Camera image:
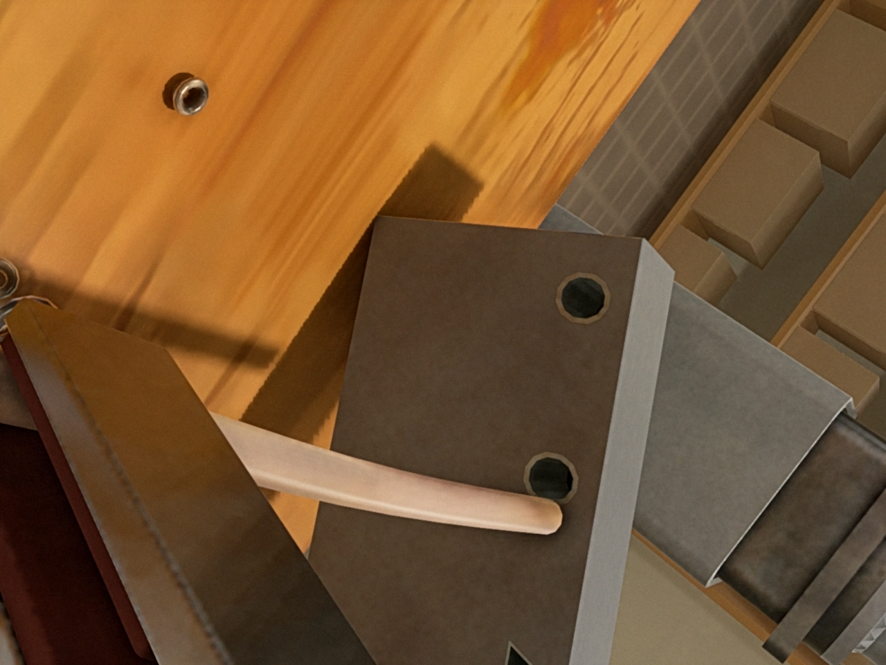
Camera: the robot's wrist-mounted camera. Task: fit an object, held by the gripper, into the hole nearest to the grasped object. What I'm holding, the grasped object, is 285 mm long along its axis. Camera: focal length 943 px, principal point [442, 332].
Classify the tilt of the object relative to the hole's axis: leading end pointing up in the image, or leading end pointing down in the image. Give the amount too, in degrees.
Down, 3.3°

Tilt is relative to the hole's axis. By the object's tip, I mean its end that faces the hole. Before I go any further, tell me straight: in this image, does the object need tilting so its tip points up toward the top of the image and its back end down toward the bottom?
Yes

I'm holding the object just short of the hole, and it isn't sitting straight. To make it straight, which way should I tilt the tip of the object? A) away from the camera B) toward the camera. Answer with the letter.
A

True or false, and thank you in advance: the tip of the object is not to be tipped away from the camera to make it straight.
False

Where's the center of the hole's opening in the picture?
[550, 479]

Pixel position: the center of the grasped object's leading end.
[546, 516]

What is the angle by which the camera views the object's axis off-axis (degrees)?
23.9°

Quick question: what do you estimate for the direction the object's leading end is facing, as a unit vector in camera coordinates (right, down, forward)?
[0.50, 0.22, 0.84]

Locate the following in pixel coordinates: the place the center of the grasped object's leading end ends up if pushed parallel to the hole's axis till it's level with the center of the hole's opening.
[551, 516]

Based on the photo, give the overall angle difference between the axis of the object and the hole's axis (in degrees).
6.1°
